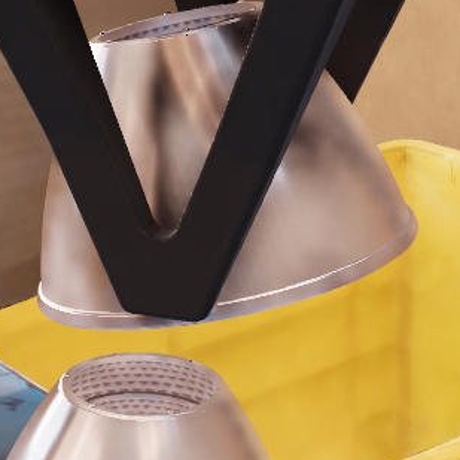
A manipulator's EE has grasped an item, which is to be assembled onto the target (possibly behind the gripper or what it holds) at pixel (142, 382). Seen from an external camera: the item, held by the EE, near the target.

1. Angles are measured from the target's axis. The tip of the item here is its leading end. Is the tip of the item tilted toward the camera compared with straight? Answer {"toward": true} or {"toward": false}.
{"toward": true}

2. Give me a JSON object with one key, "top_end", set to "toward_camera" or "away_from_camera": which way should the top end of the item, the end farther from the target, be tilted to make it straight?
{"top_end": "toward_camera"}

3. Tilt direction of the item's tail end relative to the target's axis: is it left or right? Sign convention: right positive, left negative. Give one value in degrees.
-14

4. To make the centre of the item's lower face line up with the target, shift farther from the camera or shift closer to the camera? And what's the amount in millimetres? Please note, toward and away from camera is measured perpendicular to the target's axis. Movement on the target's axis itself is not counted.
Farther, 2.0 mm

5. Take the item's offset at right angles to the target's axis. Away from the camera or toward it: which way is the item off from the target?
toward
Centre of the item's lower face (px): (226, 262)
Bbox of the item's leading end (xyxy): [39, 204, 417, 331]
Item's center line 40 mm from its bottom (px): (182, 49)
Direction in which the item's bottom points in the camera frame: [0.21, 0.93, 0.29]
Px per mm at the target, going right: 5.2
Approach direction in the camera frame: [-0.03, 0.93, 0.36]
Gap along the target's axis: 25.7 mm
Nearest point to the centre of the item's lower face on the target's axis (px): (146, 255)
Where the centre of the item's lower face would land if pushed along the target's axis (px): (220, 389)
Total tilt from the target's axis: 14°
